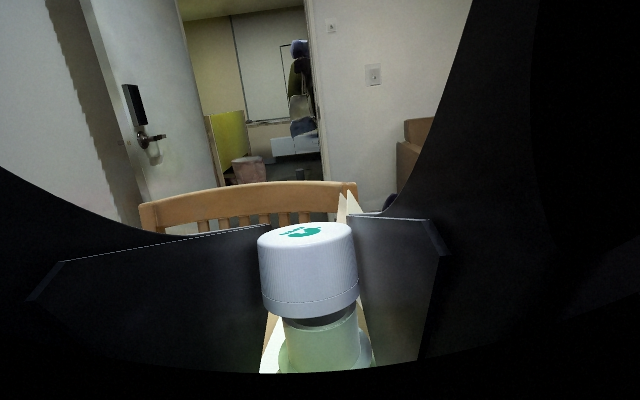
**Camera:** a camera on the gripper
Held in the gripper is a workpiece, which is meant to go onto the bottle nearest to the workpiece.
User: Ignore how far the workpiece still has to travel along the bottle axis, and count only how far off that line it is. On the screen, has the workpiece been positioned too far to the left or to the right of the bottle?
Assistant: It has been positioned too far to the left.
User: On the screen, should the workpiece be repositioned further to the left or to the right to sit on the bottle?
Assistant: It should be repositioned further to the right.
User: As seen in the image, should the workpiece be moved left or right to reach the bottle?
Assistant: Right
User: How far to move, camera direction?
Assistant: 1.5 mm away from the camera.
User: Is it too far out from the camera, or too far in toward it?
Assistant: Too far in toward the camera, 1.5 mm.
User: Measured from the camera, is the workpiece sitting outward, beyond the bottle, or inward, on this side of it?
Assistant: Inward
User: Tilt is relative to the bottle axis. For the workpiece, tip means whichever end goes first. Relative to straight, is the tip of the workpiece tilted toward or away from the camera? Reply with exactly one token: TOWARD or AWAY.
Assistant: TOWARD
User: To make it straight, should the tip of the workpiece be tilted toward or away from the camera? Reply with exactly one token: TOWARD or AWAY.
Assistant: AWAY
